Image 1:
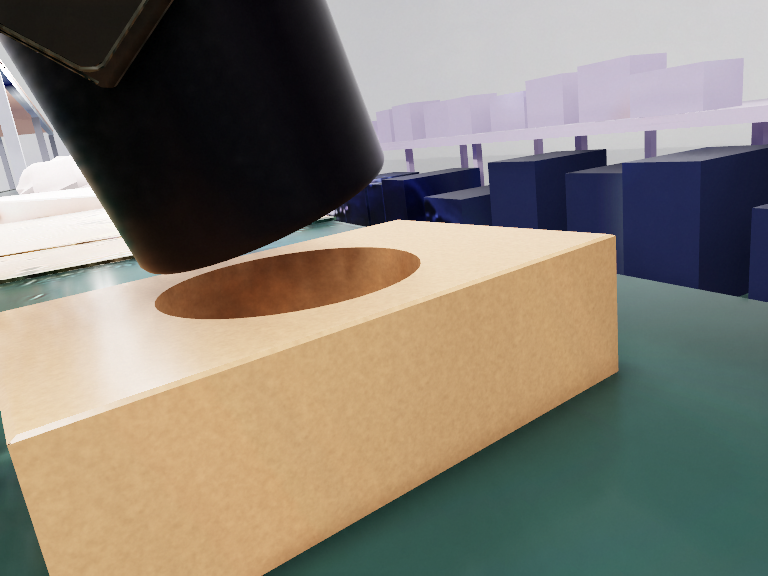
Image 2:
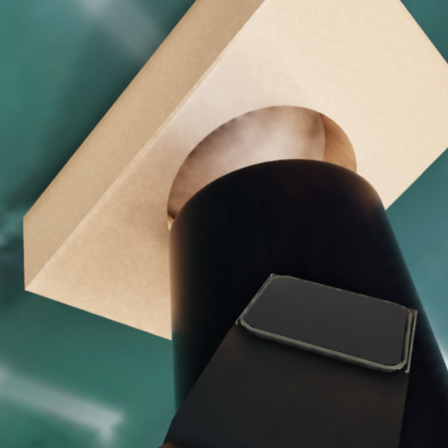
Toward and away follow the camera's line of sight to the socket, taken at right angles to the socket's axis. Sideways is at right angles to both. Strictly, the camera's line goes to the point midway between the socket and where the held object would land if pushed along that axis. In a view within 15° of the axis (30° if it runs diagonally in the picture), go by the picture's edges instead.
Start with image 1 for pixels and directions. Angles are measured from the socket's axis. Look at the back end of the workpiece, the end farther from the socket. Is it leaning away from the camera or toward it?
Toward it
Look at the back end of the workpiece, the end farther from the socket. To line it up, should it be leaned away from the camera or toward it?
Away
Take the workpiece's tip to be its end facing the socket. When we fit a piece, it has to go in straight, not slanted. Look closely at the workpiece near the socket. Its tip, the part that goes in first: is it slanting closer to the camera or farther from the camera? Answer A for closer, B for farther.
B
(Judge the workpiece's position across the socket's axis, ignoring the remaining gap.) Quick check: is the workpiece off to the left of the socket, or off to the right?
It's off to the left.
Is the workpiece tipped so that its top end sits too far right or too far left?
left
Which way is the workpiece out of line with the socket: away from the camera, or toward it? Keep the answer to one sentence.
It is out of line away from the camera.
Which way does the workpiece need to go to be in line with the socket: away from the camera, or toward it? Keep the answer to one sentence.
It needs to go toward the camera.
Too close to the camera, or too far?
Too far.
